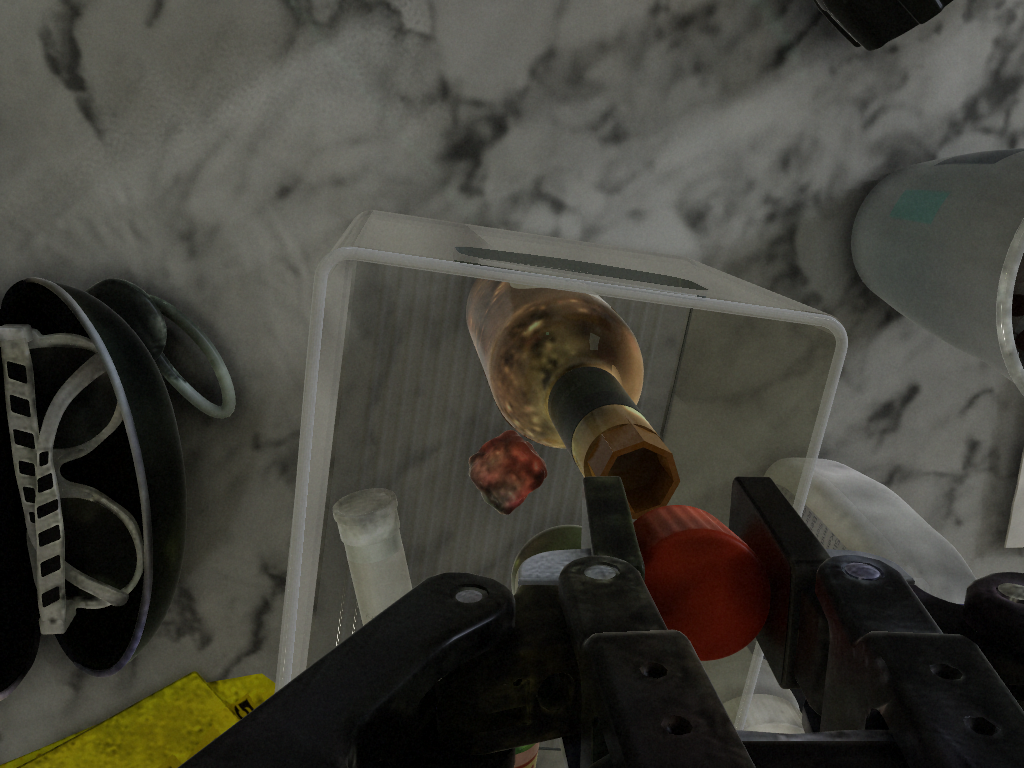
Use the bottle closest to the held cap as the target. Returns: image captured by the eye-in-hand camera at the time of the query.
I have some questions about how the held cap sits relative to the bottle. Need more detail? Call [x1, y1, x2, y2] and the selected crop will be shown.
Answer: [510, 400, 820, 710]
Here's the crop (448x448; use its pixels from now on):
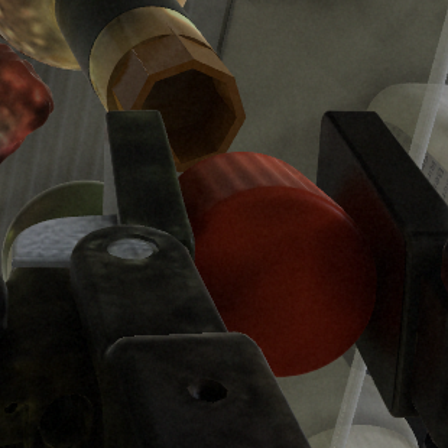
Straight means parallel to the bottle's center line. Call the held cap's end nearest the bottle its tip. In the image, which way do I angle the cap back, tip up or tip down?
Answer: Tip up
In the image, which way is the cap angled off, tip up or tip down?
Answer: Tip down
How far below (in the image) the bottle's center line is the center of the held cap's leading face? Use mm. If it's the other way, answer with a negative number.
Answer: +1.0
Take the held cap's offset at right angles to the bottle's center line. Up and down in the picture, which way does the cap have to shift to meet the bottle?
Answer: Up
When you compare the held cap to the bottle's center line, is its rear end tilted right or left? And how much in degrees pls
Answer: 6.3 deg left
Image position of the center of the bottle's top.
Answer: (186, 117)
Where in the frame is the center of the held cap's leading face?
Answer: (242, 237)
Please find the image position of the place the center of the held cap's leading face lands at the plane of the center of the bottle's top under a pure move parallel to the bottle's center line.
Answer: (171, 123)
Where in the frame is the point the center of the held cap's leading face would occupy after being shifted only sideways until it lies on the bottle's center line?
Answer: (260, 229)
